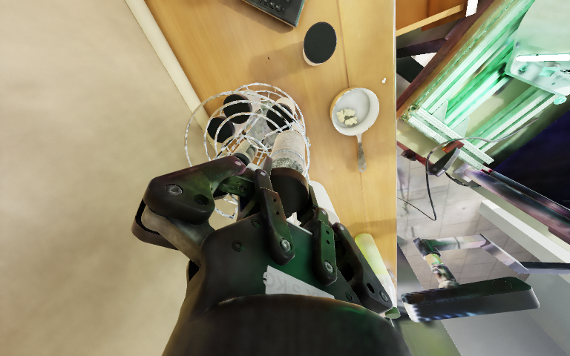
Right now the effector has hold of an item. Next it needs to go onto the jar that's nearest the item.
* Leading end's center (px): [284, 187]
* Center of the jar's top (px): [286, 168]
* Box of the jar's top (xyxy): [266, 150, 305, 184]
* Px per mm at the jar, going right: 0.9
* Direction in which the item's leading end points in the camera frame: [0.09, -0.57, 0.82]
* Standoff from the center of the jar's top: 36 mm
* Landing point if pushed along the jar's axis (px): [286, 168]
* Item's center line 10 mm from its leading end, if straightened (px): [283, 194]
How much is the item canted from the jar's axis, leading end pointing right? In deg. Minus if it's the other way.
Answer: +0.2
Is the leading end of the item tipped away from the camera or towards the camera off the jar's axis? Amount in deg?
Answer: Towards, 2.5°
